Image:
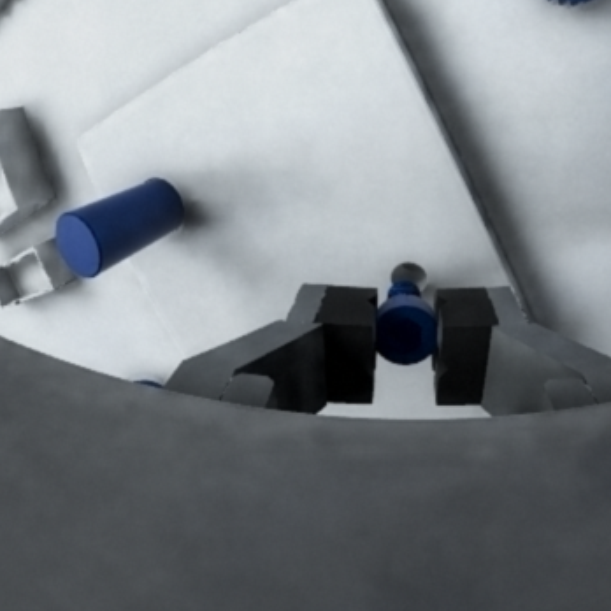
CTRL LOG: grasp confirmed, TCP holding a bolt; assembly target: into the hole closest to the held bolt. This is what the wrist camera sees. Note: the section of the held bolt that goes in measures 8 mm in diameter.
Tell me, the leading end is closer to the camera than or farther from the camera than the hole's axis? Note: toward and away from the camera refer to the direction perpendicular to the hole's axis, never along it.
Farther
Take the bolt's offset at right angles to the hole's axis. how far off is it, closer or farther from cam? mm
farther, 2.5 mm
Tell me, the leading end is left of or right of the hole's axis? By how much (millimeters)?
0.2 mm left
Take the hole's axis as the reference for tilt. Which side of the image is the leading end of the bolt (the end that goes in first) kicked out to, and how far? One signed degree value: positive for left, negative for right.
4.7°
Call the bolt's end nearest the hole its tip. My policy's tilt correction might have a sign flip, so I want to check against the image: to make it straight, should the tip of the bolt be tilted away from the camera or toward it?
The tip should be tilted toward the camera.
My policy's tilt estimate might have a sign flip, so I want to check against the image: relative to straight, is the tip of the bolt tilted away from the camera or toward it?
The tip is tilted away from the camera.
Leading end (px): [403, 295]
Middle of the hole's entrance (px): [409, 278]
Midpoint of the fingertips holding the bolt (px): [405, 314]
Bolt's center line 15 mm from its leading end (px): [404, 314]
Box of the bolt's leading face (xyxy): [387, 279, 420, 310]
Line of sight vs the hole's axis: 27.1°
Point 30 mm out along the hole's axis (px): [391, 344]
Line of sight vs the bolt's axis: 16.4°
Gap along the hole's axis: 4.6 mm
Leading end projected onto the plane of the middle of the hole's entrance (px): [406, 287]
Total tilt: 14.2°
